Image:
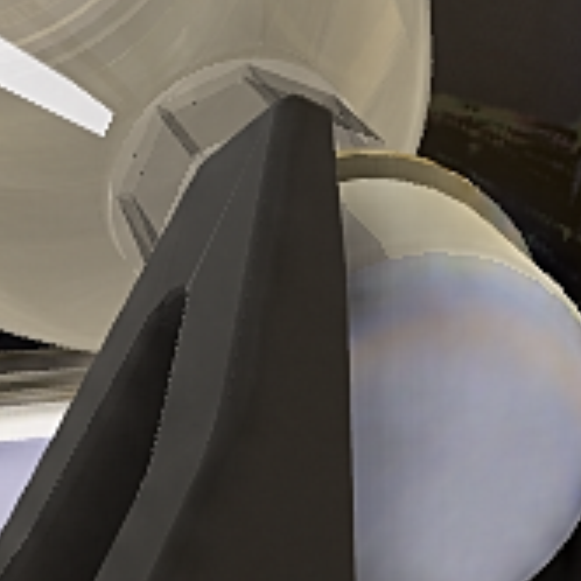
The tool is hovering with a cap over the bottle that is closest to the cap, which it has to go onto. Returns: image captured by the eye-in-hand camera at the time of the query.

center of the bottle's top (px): (286, 241)
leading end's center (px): (345, 347)
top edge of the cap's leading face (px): (346, 148)
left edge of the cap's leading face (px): (141, 369)
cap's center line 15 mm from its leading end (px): (406, 429)
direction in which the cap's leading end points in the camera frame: [-0.22, -0.21, 0.95]
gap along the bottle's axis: 26.5 mm
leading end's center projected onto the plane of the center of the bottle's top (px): (249, 224)

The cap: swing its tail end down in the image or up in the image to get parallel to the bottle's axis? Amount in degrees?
down, 3°

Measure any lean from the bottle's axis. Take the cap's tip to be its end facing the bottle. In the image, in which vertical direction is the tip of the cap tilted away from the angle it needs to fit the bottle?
Down

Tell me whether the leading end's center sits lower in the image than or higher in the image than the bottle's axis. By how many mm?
higher, 2.1 mm

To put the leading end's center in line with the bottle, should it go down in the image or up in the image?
down

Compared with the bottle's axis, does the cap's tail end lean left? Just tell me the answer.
yes

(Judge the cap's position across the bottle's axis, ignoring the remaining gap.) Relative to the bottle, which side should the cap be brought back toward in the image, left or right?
Right

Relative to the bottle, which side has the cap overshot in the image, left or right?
Left
